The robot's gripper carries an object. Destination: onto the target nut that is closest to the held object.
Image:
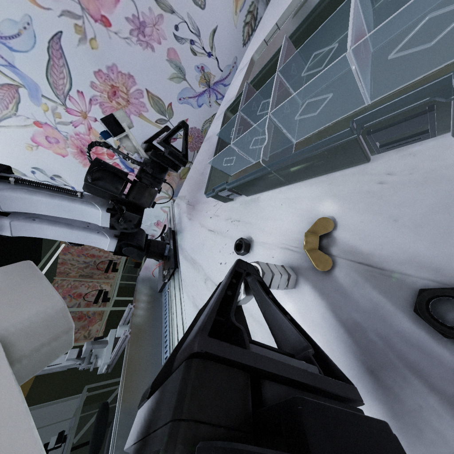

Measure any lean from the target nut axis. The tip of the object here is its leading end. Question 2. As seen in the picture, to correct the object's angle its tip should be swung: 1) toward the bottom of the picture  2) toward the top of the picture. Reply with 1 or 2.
1
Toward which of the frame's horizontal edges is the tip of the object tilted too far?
Toward the top edge
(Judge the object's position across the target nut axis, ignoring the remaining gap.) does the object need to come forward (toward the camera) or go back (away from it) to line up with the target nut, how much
back, 6.6 mm
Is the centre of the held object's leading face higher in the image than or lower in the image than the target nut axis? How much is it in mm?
lower, 9.7 mm
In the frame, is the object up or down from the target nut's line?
It's down from the line in the frame.
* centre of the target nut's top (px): (252, 274)
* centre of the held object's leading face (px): (245, 285)
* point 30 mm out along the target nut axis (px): (226, 271)
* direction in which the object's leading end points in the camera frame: [0.80, 0.18, 0.57]
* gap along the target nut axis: 14.7 mm
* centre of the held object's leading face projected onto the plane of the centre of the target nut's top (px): (257, 286)
